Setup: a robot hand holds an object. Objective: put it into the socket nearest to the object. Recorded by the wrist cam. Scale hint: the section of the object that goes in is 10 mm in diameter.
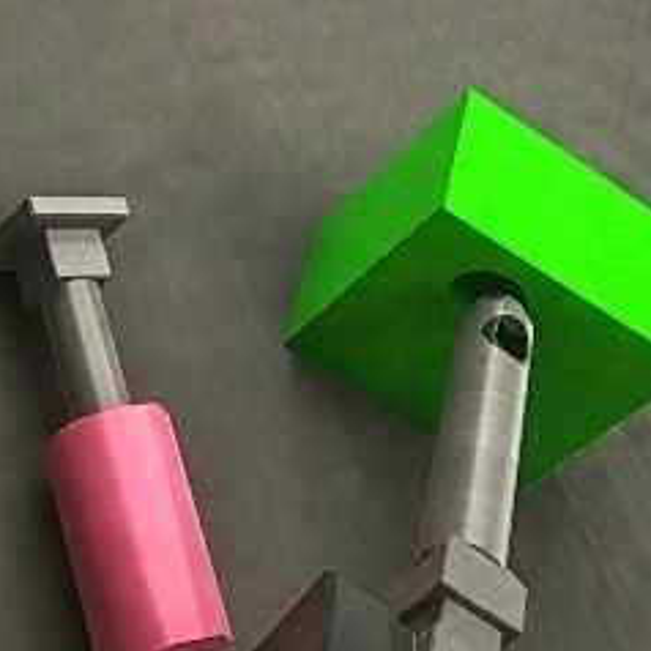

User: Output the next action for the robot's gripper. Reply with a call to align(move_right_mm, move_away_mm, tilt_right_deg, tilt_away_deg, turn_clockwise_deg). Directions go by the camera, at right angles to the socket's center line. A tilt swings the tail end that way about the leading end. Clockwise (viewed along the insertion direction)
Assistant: align(-1.8, -0.1, -1, 9, 0)
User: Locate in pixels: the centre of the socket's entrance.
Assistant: (486, 300)
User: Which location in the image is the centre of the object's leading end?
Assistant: (497, 313)
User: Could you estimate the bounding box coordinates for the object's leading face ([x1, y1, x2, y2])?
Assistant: [466, 288, 528, 337]
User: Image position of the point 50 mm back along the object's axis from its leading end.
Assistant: (454, 605)
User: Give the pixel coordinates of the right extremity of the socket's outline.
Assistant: (527, 308)
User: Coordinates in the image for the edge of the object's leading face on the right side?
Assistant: (527, 318)
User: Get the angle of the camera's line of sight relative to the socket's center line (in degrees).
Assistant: 48°
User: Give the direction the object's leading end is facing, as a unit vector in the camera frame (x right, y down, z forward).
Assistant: [0.07, -0.48, 0.88]
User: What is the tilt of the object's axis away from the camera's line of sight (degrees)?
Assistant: 39°
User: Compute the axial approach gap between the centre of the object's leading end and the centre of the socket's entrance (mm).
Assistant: 1.8 mm
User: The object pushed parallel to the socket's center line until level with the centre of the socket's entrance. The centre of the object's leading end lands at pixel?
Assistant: (499, 303)
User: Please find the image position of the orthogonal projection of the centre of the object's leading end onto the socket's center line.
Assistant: (484, 310)
